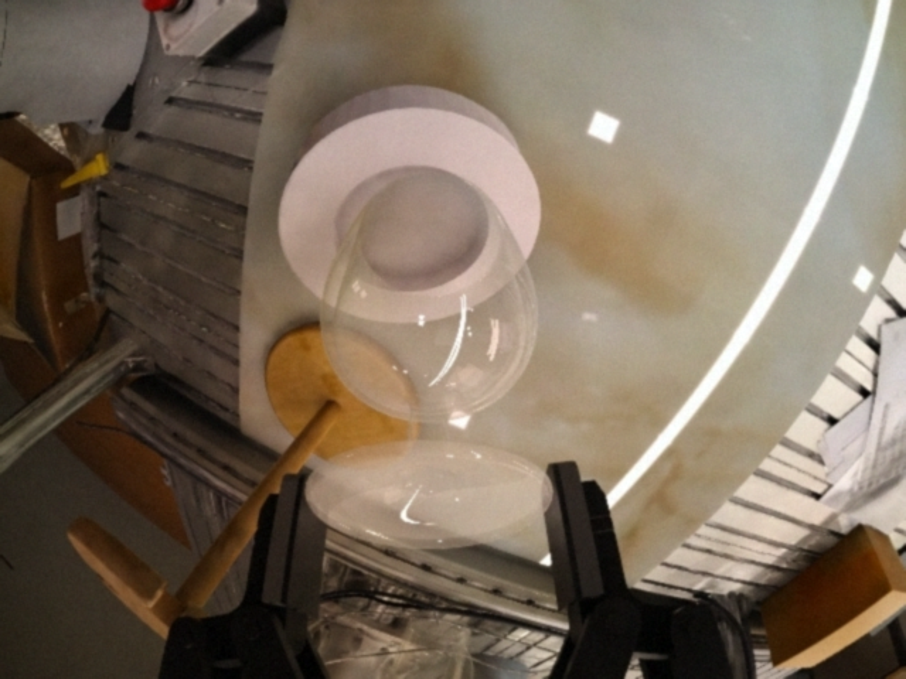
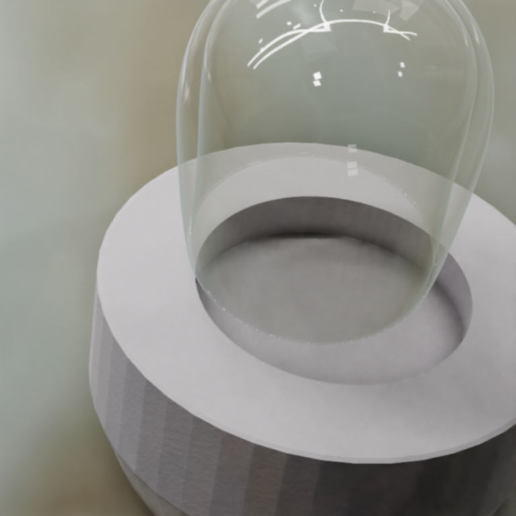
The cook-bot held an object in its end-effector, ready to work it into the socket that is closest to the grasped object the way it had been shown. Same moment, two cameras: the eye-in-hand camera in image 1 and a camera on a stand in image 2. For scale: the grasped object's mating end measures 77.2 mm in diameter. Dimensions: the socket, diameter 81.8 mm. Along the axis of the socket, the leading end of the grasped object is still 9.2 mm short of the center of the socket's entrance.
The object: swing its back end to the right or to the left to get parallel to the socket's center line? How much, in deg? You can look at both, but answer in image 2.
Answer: right, 1 degree

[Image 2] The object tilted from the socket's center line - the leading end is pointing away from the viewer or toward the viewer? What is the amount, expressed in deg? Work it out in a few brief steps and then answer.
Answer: If it were straight, the object would be seen about 51° from end-on
It's seen about 41° from end-on
Its back end leans 51 - 41 = 10° toward the viewer, so its leading end points away from the viewer
=> away, 10 degrees

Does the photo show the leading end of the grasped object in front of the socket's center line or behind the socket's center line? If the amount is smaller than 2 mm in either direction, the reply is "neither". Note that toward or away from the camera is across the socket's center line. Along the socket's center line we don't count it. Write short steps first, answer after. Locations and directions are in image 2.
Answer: Image 2: leading end at [312, 245], socket at [334, 284]
Image 1: leading end at [430, 239], socket at [411, 235]
Let g be the gap along the axis, d the offset away from image 2's camera, and s the offset to the right in image 2
s ≈ -8.6 mm
In image 2 it looks 9.6 mm out along the axis: 0.76 g + 0.65 d + 0.01 s = 9.6
In image 1 it looks 9.1 mm across the axis (right is positive): 0.69 d - 0.72 s = 9.1
Solving: g = 9.1 mm, d = 4.2 mm
=> behind

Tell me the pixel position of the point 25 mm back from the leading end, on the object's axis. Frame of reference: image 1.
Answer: [429, 266]

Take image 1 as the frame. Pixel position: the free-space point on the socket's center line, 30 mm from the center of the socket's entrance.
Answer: [415, 273]

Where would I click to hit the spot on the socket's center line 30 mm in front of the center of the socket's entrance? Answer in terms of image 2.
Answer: [351, 205]

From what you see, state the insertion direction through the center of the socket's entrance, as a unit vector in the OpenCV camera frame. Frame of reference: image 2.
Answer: [-0.13, 0.75, 0.65]

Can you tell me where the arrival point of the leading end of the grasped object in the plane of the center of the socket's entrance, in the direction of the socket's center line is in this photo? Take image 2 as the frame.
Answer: [307, 269]

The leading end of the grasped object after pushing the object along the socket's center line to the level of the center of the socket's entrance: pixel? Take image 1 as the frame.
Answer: [428, 229]

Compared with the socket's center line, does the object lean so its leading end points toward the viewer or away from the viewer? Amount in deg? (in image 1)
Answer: away, 8 degrees

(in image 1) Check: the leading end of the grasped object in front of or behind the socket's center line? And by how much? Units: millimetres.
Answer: in front, 2.6 mm
